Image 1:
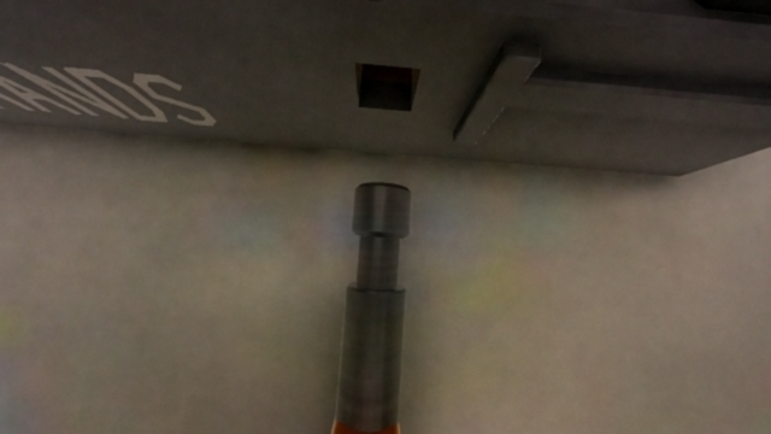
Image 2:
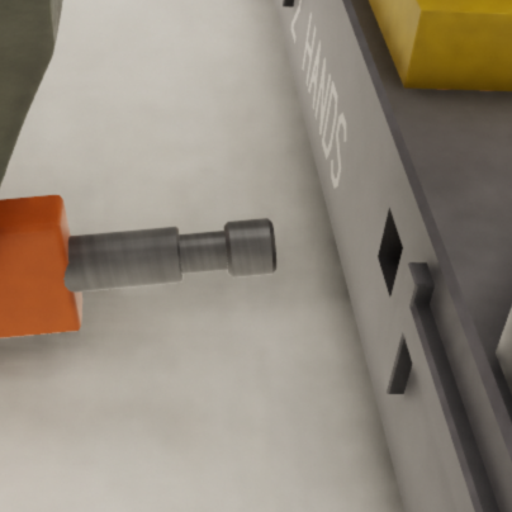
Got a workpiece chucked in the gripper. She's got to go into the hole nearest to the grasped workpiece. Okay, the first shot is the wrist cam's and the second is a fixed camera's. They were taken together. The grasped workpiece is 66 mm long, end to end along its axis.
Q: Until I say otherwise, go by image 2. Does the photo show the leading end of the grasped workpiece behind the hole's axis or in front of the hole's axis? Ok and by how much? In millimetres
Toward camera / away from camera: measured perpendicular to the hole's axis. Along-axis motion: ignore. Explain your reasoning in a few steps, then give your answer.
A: Image 2: leading end at (273, 245), hole at (390, 252)
Image 1: leading end at (383, 188), hole at (386, 89)
Let g be the gap along the axis, d the offset away from image 2's camera, and s the offset downward in image 2
s ≈ -0.8 mm
In image 2 it looks 16.2 mm out along the axis: 0.96 g + 0.26 d = 16.2
In image 1 it looks 0.6 mm across the axis (right is positive): -0.78 d + 0.62 s = 0.6
Solving: g = 17.3 mm, d = -1.4 mm
Answer: 1.4 mm in front

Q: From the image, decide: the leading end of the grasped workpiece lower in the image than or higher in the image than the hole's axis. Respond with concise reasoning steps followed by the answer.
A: Leading end at (273, 245), hole at (390, 252)
Gap along the axis ≈ 17.1 mm
Pushed straight in, it lands at (392, 246)
Its miss has a component of 5.8 px toward the top of the picture
Scale that way ≈ 6.98 px/mm
Offset = 5.8 / 6.98 = 0.8 mm
Answer: higher

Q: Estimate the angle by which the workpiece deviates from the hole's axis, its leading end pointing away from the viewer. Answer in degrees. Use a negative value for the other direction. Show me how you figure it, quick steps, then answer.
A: If it were straight, the workpiece would be seen about 81° from end-on
It's seen about 86° from end-on
Its rear end leans 86 - 81 = 5° away from the viewer, so its leading end points toward the viewer
Answer: -5

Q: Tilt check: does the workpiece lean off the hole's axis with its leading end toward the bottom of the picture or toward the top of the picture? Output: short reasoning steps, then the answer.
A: Leading end at (273, 245)
30 mm back along its center line: (62, 265)
If it were straight, that would be at (59, 244)
The difference has a component of 21.1 px toward the bottom of the picture
At about 7.16 px/mm, that's 21.1 / 7.16 = 2.9 mm
Its rear end leans asin(2.9 / 30) = 6° that way, so its leading end points toward the top of the picture
Answer: up
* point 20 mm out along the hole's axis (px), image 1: (378, 210)
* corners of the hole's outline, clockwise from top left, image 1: (354, 62), (421, 68), (411, 111), (358, 106)
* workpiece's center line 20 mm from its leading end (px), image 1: (372, 338)
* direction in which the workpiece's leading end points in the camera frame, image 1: [0.07, -0.99, 0.10]
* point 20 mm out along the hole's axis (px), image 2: (252, 251)
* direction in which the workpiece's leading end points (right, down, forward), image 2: [1.00, -0.09, 0.00]
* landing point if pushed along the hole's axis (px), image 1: (390, 83)
